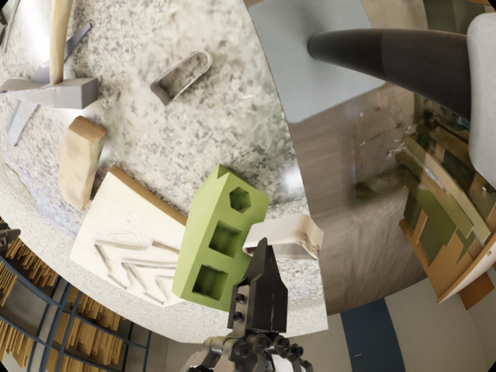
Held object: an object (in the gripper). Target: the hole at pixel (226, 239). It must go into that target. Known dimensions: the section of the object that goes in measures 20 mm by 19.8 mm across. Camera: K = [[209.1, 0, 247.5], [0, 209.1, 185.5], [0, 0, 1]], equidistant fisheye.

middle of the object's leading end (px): [249, 241]
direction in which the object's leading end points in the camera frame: [-0.66, 0.23, 0.72]
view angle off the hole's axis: 29°
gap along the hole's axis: 9.1 mm
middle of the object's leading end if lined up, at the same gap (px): [232, 238]
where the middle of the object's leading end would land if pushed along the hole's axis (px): [243, 242]
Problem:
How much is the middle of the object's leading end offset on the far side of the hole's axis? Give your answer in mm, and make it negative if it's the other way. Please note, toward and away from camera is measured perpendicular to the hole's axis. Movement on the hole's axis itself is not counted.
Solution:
15.5
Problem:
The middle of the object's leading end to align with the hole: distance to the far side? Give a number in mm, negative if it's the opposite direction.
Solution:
-15.5
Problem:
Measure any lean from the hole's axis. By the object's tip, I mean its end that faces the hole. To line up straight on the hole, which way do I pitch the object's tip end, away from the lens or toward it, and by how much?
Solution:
Away from the lens, 7°
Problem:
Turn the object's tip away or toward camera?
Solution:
away
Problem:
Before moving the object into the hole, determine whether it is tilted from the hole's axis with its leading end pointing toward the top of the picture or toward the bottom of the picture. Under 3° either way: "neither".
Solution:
neither
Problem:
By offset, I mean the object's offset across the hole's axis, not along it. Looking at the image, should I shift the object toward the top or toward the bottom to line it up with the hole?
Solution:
Shift it toward the top of the image.
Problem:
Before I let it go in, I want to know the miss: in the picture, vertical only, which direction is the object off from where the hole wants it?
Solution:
Down
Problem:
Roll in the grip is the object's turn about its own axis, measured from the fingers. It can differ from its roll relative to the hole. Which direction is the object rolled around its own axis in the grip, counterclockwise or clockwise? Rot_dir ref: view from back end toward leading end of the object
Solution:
clockwise
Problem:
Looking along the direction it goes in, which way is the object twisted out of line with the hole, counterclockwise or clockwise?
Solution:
It's twisted 7° clockwise out of line.
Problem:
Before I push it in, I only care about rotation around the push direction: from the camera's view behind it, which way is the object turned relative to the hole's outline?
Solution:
Clockwise
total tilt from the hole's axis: 7°
